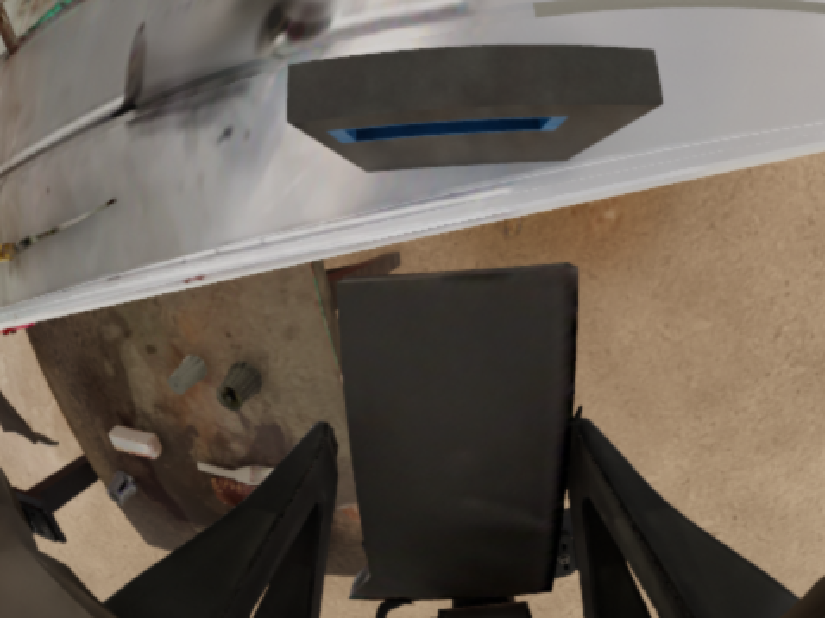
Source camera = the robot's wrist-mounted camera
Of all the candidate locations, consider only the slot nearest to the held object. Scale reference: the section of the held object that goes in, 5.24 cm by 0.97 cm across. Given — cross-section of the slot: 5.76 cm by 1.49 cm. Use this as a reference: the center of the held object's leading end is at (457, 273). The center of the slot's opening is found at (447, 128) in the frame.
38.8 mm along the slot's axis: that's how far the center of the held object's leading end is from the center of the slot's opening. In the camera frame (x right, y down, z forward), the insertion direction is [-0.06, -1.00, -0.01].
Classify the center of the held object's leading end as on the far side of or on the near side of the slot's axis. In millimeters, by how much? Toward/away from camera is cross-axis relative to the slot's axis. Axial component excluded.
Near side, 27.9 mm

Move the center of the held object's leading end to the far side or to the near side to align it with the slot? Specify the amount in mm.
Far side, 27.9 mm

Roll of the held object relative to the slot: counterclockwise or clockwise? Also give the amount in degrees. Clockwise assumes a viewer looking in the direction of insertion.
0 degrees

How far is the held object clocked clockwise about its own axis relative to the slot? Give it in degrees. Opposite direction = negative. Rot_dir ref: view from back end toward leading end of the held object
0
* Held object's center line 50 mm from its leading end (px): (470, 468)
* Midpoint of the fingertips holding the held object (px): (451, 440)
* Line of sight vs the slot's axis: 76 degrees
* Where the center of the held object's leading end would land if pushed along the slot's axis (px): (446, 99)
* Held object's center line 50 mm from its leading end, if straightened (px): (469, 470)
